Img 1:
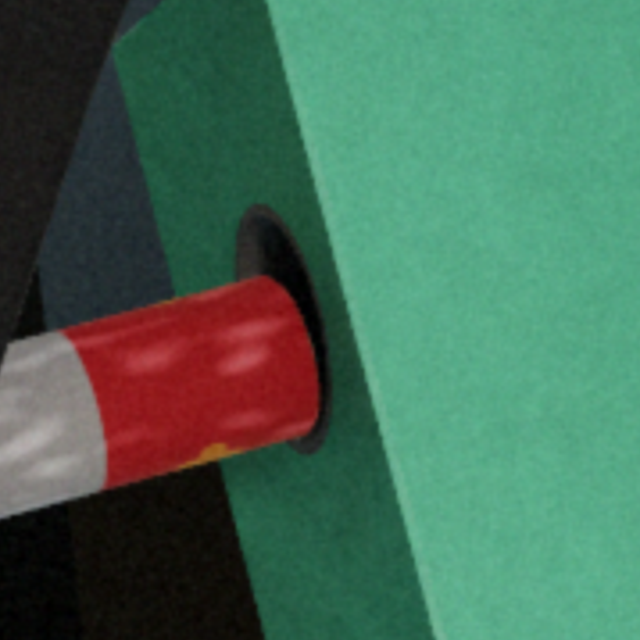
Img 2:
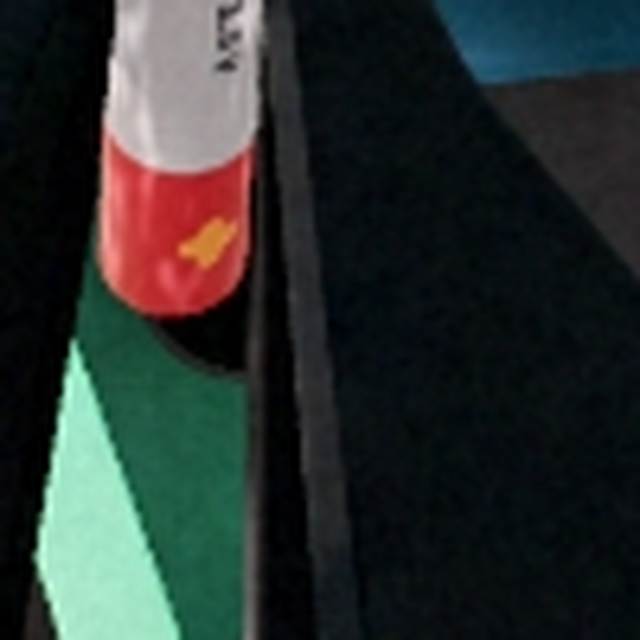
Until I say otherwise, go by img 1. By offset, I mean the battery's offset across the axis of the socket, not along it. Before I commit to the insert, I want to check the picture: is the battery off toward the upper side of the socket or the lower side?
It's off toward the lower side in the picture.
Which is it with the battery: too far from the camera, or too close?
Too close to the camera, 5 mm.
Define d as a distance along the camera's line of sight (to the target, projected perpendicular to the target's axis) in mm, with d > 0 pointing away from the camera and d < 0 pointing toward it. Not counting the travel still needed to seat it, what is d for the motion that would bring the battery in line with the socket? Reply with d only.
5
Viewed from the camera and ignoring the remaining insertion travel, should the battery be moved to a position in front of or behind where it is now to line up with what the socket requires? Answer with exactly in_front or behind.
behind
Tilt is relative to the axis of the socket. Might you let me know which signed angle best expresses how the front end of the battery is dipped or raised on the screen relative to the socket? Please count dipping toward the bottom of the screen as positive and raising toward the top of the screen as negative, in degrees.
-3°
